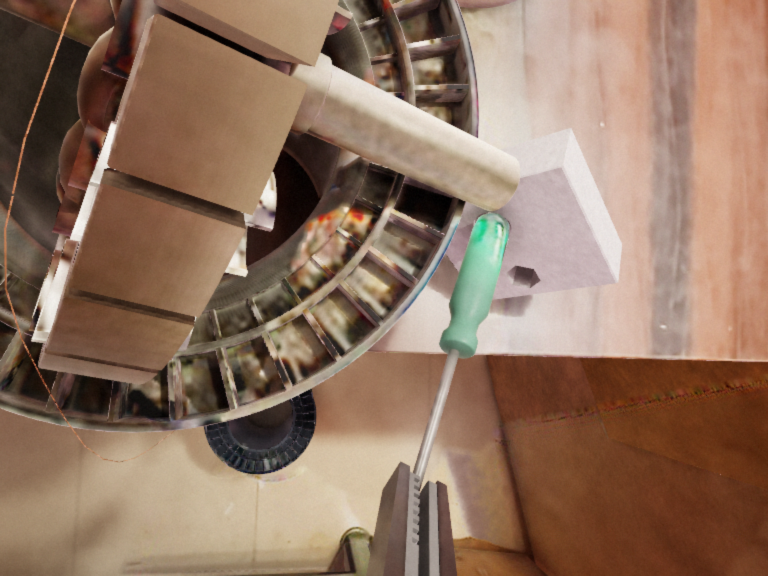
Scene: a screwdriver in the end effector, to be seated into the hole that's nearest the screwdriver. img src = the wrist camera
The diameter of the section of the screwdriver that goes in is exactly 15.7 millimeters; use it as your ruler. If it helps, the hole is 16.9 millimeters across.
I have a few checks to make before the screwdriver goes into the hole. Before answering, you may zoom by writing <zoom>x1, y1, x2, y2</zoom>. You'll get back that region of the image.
<zoom>410, 180, 580, 350</zoom>
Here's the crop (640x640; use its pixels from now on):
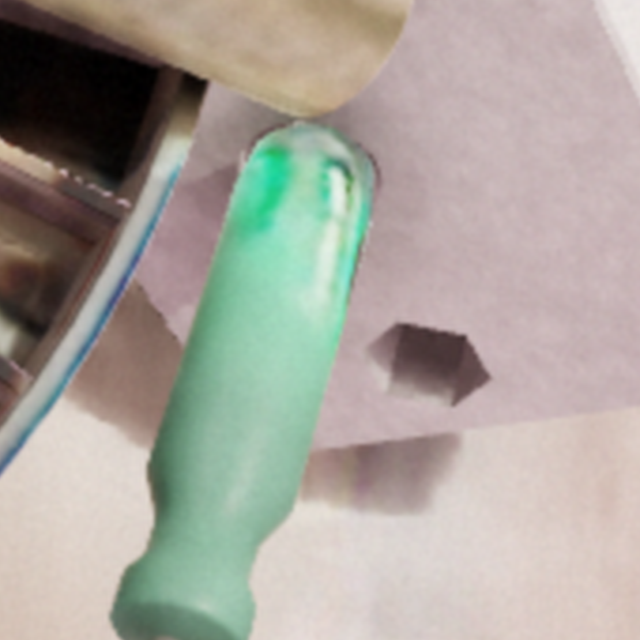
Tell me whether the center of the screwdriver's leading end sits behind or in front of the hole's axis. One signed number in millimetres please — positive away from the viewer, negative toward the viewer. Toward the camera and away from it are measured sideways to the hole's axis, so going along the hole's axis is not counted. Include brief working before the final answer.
Leading end at (318, 152), hole at (310, 176)
Gap along the axis ≈ 2.1 mm
Pushed straight in, it lands at (321, 140)
Its miss has a component of 37.6 px toward the viewer
Scale that way ≈ 6.14 px/mm
Offset = 37.6 / 6.14 = 6.1 mm
Final answer: -6.1
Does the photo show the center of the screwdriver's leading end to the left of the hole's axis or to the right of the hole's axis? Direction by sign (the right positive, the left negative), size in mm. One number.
0.1
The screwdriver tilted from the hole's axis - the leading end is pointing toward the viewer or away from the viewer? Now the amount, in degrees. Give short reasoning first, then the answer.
Leading end at (318, 152)
50 mm back along its center line: (214, 510)
If it were straight, that would be at (217, 489)
The difference has a component of 23.2 px away from the viewer
At about 5.7 px/mm, that's 23.2 / 5.7 = 4.1 mm
Its back end leans asin(4.1 / 50) = 5° that way, so its leading end points toward the viewer
Final answer: 5° toward
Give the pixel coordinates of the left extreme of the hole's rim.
(239, 156)
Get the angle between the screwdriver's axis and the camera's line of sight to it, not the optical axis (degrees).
49
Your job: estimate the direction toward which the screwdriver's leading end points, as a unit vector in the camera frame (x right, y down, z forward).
[0.31, -0.80, 0.51]
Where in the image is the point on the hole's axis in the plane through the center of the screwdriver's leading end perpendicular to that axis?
(306, 188)
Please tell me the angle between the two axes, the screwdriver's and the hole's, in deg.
5
